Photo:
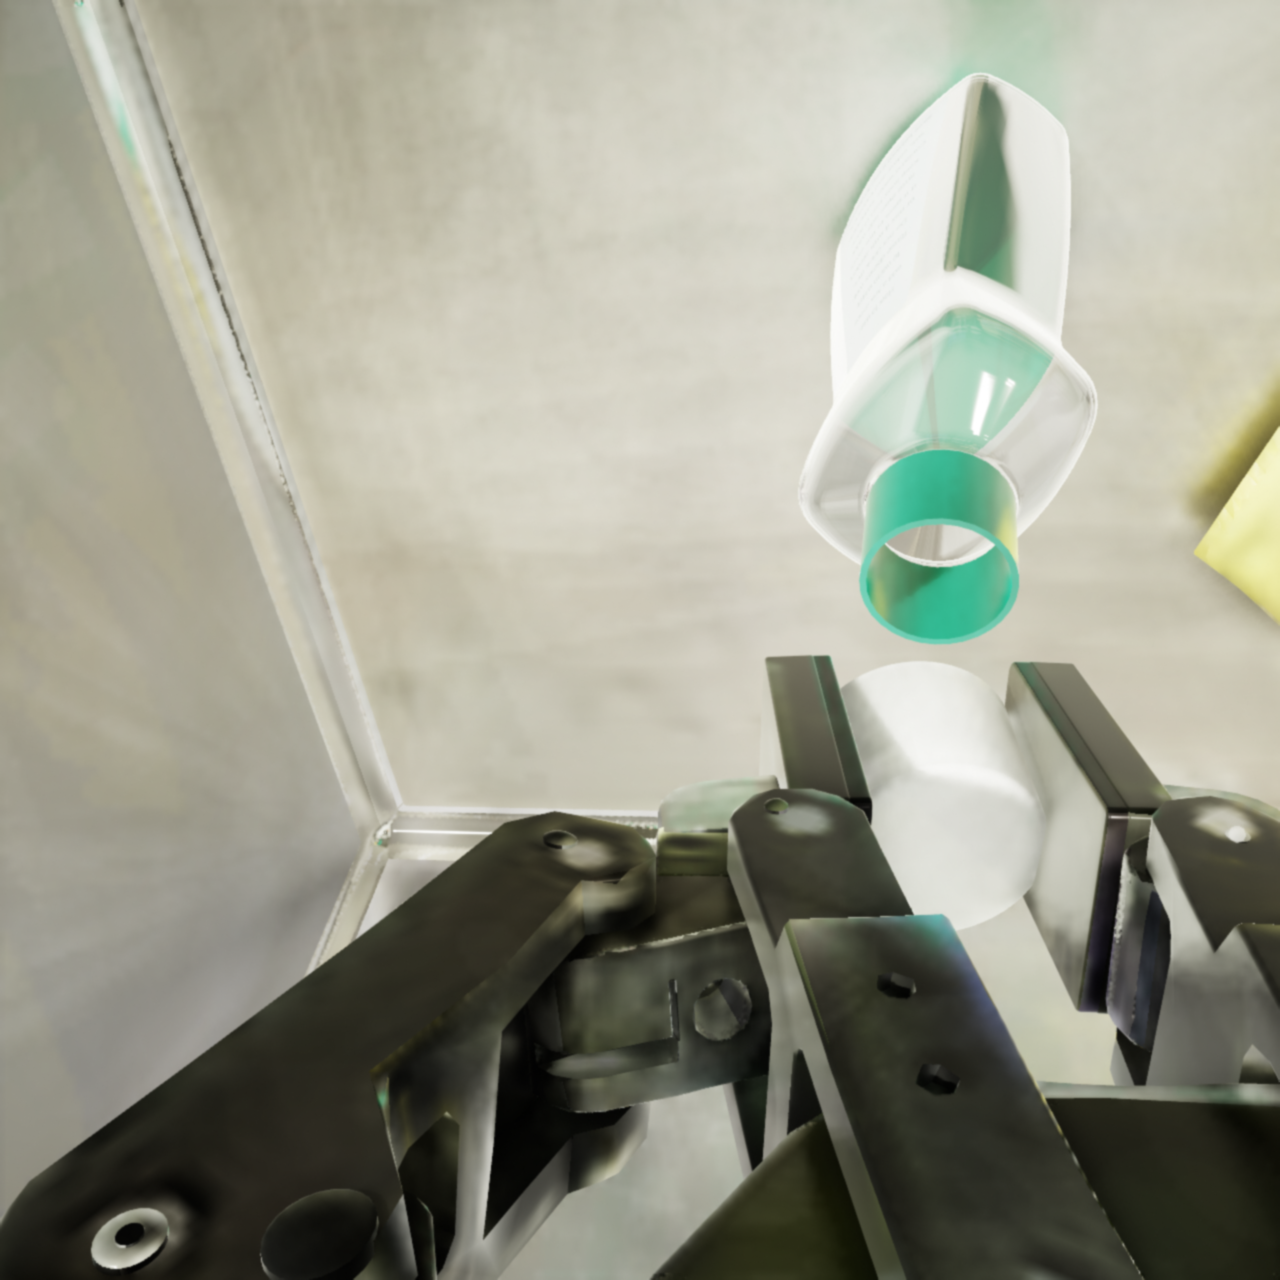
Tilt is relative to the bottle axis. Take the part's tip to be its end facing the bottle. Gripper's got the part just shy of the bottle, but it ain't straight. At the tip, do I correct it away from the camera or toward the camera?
Toward
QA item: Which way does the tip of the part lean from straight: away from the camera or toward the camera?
The tip leans 6° away from the camera.
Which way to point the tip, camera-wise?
Toward the camera.
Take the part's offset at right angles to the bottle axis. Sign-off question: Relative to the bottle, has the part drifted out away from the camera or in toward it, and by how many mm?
In toward the camera, 1 mm
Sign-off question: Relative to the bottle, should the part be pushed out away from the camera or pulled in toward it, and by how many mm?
Out away from the camera, 1 mm
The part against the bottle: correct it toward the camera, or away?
away
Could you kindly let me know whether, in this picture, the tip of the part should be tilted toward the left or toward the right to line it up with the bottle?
The tip should be tilted toward the right.
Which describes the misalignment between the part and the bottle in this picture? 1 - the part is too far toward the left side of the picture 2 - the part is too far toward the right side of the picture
1
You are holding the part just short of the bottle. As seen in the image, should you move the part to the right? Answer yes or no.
Yes
